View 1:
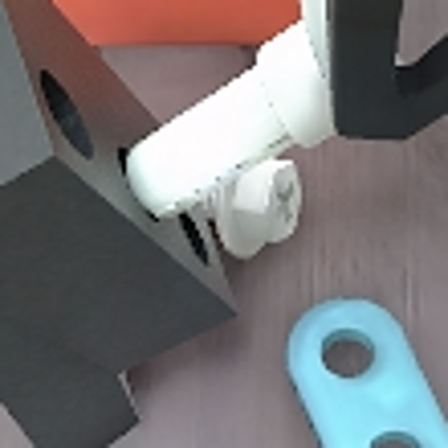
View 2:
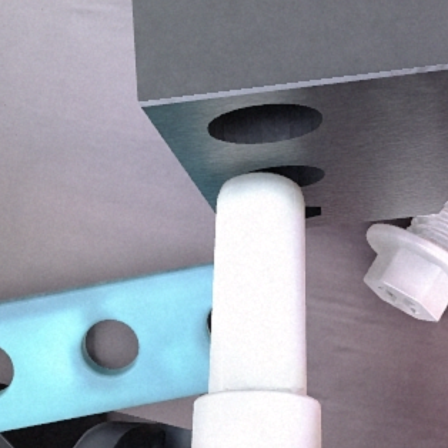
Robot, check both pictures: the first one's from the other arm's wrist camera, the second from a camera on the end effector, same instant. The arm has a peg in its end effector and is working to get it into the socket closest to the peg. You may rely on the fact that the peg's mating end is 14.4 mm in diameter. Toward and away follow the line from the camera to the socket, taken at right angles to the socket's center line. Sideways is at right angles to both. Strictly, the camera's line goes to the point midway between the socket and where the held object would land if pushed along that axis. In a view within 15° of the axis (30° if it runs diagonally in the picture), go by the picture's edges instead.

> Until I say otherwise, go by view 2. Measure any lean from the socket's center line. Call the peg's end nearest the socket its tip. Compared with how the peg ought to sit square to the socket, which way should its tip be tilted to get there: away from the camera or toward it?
Toward it
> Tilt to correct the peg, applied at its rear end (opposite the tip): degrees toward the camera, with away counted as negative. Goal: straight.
-13°
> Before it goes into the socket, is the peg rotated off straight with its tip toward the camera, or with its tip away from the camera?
It's rotated with its tip away from the camera.
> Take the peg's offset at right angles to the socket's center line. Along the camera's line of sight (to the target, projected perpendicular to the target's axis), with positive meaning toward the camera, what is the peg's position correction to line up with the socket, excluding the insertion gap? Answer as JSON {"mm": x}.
{"mm": -2.6}
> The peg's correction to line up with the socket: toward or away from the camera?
Away
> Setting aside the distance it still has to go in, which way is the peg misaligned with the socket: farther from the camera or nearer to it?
Nearer
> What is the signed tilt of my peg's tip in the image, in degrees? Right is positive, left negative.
5°
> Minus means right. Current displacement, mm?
3.2 mm
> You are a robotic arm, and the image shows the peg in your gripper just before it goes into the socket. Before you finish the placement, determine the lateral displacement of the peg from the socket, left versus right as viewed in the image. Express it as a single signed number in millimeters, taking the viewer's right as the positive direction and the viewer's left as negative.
-3.2 mm
